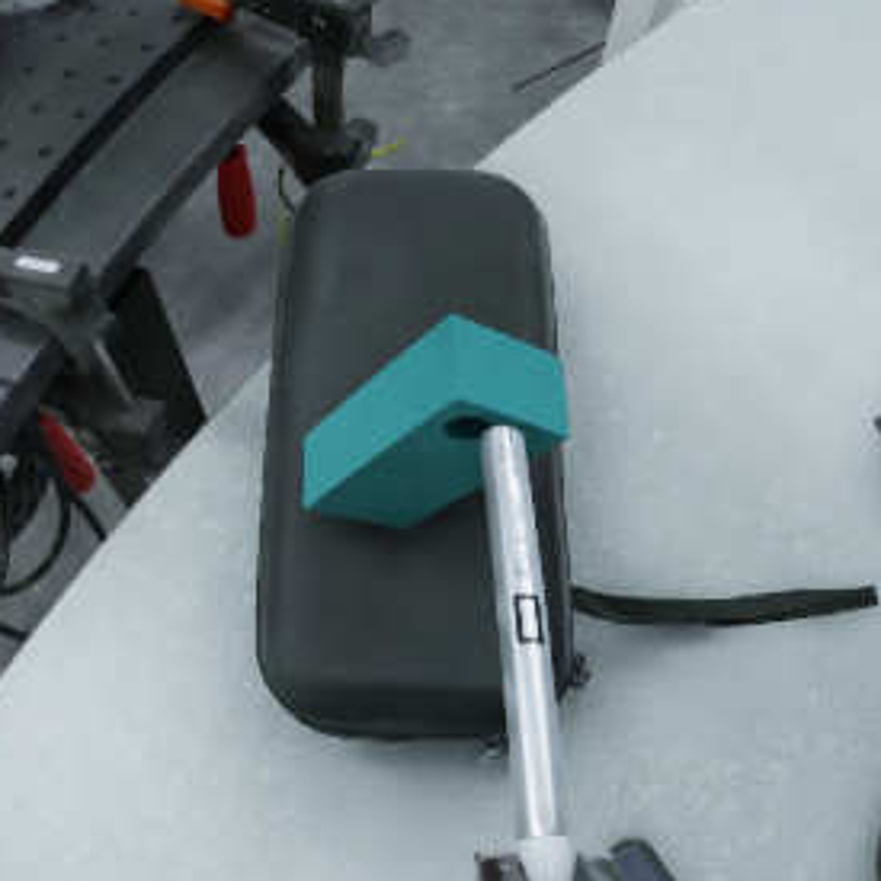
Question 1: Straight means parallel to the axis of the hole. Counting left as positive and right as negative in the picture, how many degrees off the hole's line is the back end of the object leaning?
-2°

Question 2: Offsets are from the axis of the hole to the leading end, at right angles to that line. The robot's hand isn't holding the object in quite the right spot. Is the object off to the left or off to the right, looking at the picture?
It's off to the right.

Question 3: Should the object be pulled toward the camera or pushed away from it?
pushed

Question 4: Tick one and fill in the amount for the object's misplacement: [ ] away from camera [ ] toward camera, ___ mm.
Toward camera, 5 mm

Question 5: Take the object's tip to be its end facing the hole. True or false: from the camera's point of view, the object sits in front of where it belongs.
True

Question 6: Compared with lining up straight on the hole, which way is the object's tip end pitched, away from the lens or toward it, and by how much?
Away from the lens, 11°

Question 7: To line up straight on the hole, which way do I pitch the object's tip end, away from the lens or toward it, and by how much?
Toward the lens, 11°

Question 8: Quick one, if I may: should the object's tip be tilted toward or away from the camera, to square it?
Toward
